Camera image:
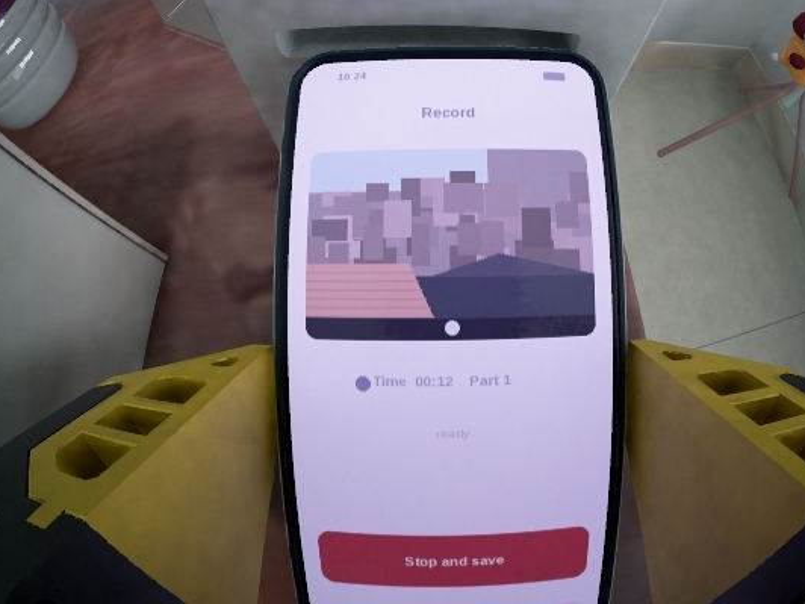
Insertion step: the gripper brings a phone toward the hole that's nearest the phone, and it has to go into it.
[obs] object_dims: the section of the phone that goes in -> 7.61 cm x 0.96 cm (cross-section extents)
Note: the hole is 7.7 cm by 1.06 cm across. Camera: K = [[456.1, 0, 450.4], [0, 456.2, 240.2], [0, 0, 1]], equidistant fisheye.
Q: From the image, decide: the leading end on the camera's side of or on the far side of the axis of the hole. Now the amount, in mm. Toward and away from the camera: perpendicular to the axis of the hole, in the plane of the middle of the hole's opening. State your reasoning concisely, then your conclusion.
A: Leading end at [447, 51], hole at [426, 40]
Gap along the axis ≈ 4.4 mm
Pushed straight in, it lands at [447, 39]
Its miss has a component of 1.2 px towards the camera
Scale that way ≈ 2.78 px/mm
Offset = 1.2 / 2.78 = 0.4 mm
Answer: 0.4 mm to the camera's side
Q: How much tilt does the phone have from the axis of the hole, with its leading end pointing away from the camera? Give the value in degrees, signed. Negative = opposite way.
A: -12
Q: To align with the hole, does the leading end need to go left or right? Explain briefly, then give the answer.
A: Leading end at [447, 51], hole at [426, 40]
Gap along the axis ≈ 4.4 mm
Pushed straight in, it lands at [447, 39]
Its miss has a component of 21.2 px right
Scale that way ≈ 4.04 px/mm
Offset = 21.2 / 4.04 = 5.2 mm
Answer: left
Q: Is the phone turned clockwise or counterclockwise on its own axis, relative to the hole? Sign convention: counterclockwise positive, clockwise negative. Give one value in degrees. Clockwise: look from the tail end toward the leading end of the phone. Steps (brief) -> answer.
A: Across its leading end, its midline runs from [317, 57] to [577, 56]
Matched to the hole, that would run from [316, 55] to [576, 58]
So it's rolled about 2° counterclockwise
Answer: 2
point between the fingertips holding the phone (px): [450, 368]
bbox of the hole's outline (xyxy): [272, 31, 582, 62]
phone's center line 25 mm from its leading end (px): [448, 146]
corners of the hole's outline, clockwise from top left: [272, 31], [582, 34], [572, 62], [282, 58]
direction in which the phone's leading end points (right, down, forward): [-0.01, -0.99, 0.15]
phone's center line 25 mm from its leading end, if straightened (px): [447, 136]
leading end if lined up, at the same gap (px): [426, 52]
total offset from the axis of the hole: 5.3 mm
